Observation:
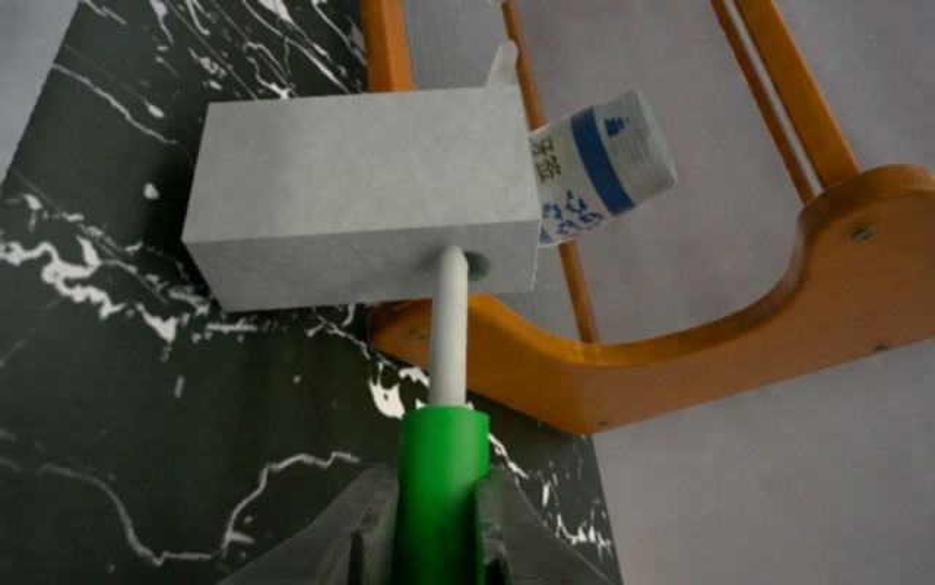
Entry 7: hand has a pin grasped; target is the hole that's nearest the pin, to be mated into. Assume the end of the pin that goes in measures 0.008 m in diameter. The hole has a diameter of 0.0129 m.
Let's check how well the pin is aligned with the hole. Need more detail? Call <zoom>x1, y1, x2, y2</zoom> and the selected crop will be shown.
<zoom>360, 170, 530, 340</zoom>
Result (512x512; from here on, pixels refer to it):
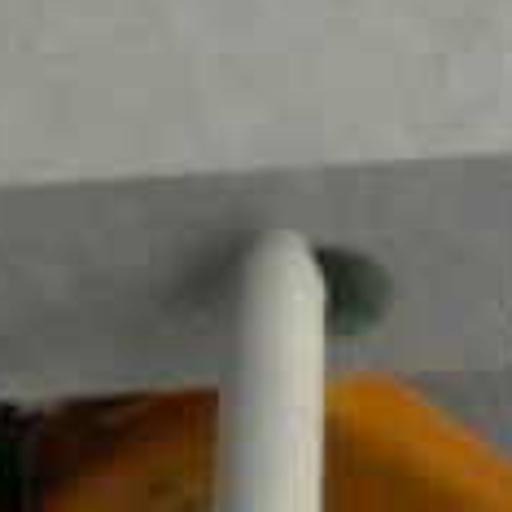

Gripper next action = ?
Swing the pin's rear end 5 deg right and 5 deg towards the camera, pivoting on its leading end. Shift the pin 2.4 mm right and 8.5 mm away from the camera. Then push it straight in.

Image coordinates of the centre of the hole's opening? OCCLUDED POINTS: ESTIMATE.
(309, 295)

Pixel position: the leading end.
(276, 241)

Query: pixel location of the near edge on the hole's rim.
(306, 249)

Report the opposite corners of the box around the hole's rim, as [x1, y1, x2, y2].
[233, 248, 385, 339]

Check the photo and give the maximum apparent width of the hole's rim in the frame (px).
152 px

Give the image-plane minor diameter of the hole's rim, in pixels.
90 px

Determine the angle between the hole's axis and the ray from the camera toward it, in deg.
54 deg

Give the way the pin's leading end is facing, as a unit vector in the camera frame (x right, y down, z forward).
[0.02, -0.88, 0.48]

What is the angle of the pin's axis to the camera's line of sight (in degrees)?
58 deg

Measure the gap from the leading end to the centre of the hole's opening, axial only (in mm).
0.6 mm

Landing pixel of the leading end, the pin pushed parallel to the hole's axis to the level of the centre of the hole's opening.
(275, 236)
